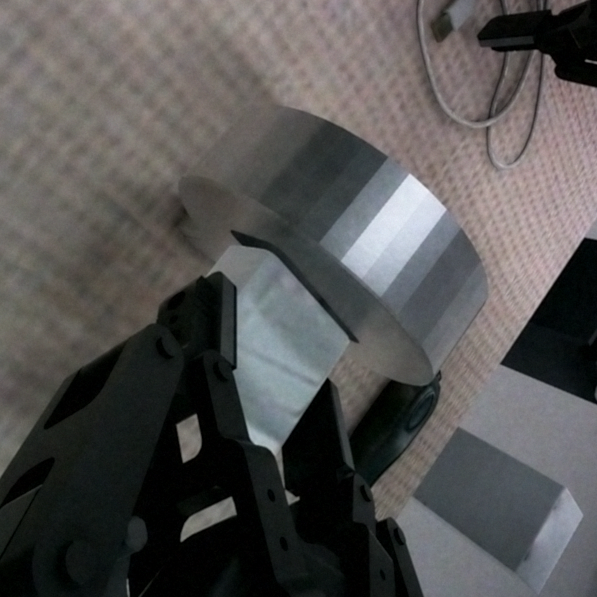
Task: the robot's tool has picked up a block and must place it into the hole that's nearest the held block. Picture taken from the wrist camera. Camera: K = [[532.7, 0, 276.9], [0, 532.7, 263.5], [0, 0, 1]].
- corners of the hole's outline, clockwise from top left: [225, 227], [278, 245], [364, 347], [308, 319]
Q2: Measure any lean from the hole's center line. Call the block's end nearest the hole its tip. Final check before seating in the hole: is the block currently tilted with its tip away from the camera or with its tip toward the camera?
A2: It is tilted with its tip 5° away from the camera.
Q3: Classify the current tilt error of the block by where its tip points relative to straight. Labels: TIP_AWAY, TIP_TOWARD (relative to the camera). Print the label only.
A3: TIP_AWAY
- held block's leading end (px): [292, 293]
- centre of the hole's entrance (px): [295, 288]
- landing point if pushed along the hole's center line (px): [296, 287]
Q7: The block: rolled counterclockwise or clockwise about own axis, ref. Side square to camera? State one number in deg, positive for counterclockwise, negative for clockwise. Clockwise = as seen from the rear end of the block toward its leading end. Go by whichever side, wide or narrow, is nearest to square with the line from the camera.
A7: -35
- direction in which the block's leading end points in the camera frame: [0.57, -0.76, 0.32]
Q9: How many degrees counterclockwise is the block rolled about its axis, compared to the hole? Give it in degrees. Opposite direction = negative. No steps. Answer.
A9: 4
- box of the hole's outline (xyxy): [225, 227, 364, 347]
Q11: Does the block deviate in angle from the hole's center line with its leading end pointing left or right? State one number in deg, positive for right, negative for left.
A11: -3
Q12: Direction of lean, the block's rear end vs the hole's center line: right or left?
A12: right
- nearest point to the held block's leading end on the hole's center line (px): [291, 293]
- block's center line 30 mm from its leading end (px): [242, 361]
